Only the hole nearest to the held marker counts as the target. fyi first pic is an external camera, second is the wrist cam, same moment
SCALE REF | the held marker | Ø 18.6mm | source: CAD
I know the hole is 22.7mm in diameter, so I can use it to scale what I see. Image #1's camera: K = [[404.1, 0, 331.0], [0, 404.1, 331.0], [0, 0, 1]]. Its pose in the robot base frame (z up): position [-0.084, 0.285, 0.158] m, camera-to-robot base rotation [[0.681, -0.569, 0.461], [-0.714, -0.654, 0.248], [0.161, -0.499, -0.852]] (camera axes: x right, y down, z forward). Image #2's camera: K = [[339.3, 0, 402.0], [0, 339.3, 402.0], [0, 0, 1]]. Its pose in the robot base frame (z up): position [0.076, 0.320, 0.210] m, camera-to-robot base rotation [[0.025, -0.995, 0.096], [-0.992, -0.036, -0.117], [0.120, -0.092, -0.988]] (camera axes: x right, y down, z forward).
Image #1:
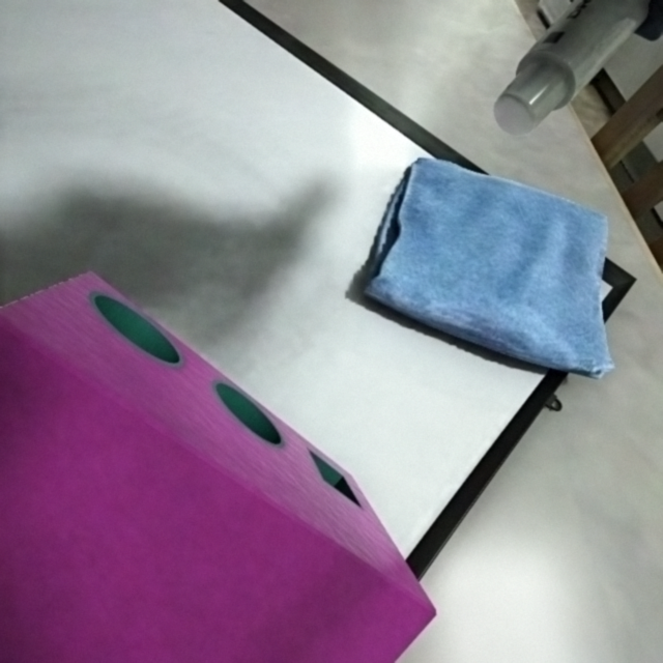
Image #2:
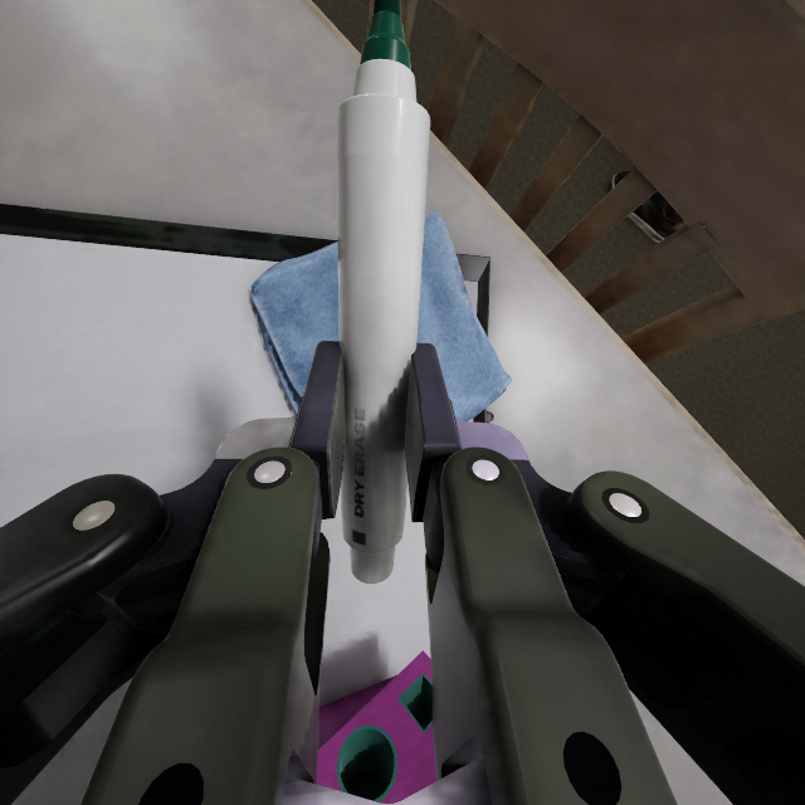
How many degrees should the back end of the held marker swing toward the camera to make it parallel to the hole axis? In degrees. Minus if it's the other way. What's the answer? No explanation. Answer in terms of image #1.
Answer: 1
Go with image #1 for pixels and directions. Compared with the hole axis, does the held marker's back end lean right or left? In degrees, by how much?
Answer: left, 1 degree
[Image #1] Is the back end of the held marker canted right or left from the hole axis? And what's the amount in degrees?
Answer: left, 1 degree
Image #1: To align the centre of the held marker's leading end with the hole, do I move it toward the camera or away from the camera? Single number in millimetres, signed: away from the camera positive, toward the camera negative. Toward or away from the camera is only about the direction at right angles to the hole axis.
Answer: -0.3
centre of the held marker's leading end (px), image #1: (511, 118)
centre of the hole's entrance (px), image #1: (249, 412)
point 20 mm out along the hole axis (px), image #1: (301, 357)
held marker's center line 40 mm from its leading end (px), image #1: (602, 18)
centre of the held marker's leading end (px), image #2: (372, 567)
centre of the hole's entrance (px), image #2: (367, 762)
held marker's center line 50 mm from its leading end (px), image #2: (376, 417)
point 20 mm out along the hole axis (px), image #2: (369, 734)
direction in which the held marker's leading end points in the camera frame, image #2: [-0.05, 0.94, 0.33]
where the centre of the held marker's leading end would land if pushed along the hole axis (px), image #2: (360, 764)
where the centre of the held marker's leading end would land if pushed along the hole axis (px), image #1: (241, 405)
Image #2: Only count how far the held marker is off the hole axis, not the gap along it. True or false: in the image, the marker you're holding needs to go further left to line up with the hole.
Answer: False
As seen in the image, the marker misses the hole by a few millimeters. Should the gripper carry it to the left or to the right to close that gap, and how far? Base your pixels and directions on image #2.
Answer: To the right, 2.7 mm
